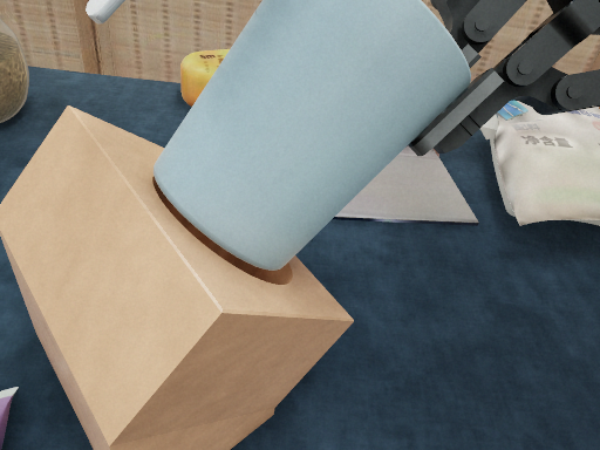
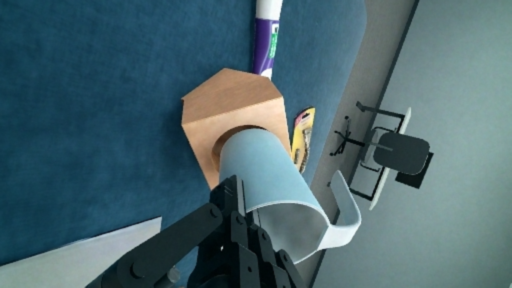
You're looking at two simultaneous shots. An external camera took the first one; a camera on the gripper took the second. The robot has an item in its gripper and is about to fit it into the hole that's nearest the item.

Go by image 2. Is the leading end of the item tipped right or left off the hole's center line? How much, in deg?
Right, 2°
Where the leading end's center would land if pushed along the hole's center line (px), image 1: (216, 221)
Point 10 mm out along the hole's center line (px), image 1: (241, 207)
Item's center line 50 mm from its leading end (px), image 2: (260, 188)
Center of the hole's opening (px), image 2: (245, 154)
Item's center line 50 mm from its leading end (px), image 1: (298, 122)
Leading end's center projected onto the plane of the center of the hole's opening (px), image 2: (251, 153)
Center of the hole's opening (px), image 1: (226, 225)
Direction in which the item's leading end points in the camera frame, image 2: [-0.17, -0.56, 0.81]
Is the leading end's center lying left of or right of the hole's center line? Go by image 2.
Right
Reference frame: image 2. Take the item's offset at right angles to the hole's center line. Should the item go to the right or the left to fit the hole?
It should go to the left.
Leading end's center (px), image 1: (218, 218)
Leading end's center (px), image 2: (251, 154)
